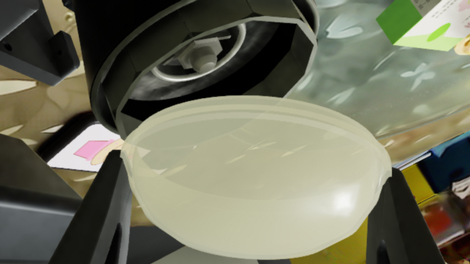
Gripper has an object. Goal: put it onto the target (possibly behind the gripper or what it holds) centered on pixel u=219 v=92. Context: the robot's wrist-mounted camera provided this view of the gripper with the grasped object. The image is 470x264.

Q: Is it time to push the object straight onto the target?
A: Not yet. Tilt the object's rear end 26 degrees right and 8 degrees away from the camera, pivoting on its leading end. Then slide it straight on.
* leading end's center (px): (253,158)
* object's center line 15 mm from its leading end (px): (250,223)
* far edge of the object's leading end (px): (268,201)
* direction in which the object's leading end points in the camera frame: [0.08, -0.90, 0.43]
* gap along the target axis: 19 mm
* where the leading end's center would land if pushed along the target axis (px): (220,91)
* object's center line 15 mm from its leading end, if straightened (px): (283,218)
